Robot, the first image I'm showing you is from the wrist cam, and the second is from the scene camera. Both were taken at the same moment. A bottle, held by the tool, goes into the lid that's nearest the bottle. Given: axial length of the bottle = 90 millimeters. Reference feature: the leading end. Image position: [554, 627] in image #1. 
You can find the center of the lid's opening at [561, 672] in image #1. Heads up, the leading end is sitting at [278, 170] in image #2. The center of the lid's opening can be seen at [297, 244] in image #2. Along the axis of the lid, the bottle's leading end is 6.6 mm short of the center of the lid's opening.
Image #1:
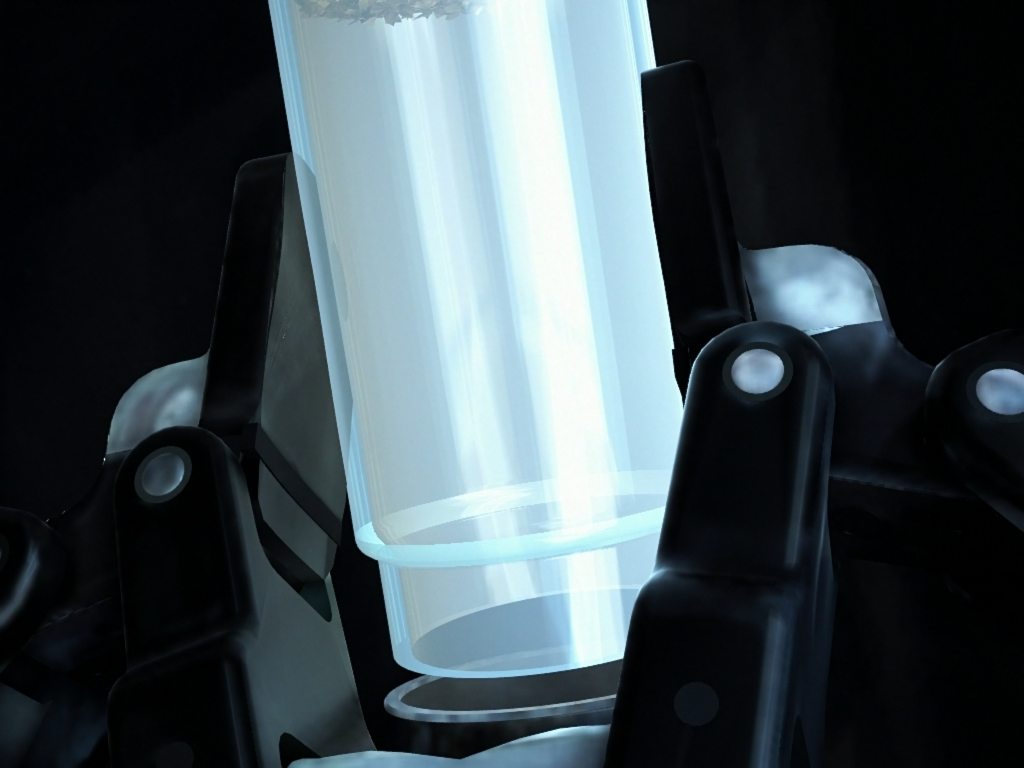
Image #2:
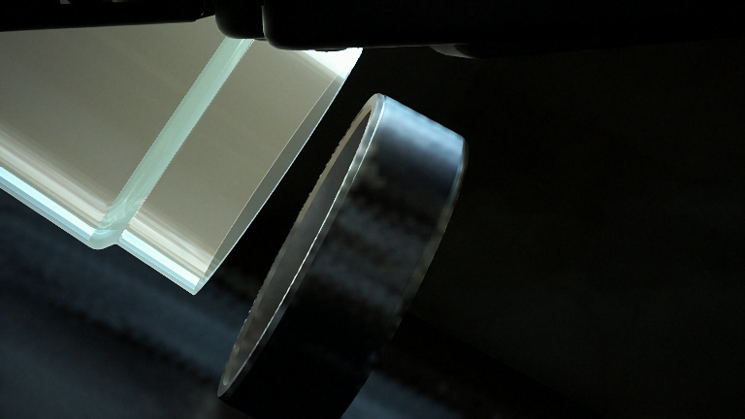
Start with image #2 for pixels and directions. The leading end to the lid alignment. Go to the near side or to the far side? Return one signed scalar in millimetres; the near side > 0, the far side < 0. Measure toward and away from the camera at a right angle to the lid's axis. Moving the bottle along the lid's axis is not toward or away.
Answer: 0.6

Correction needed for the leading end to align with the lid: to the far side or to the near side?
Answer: Near side

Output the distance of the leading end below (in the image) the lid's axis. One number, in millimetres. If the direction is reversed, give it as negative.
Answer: -7.2

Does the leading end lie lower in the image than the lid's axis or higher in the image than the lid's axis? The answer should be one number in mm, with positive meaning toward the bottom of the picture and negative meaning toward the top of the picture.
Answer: -7.2

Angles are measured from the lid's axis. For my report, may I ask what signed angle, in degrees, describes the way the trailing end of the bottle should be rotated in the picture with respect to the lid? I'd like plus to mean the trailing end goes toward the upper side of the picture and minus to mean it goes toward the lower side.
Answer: -6.4°

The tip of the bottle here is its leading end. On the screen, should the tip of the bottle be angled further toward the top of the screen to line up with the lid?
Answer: Yes
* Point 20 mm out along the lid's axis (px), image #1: [537, 512]
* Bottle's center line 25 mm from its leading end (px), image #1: [521, 418]
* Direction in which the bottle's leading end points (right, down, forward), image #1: [0.16, 0.99, 0.04]
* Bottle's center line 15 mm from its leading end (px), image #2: [181, 103]
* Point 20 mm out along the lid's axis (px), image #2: [158, 171]
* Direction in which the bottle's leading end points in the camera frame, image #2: [0.82, 0.56, 0.11]
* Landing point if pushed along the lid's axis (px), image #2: [323, 194]
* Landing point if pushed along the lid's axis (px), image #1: [562, 683]
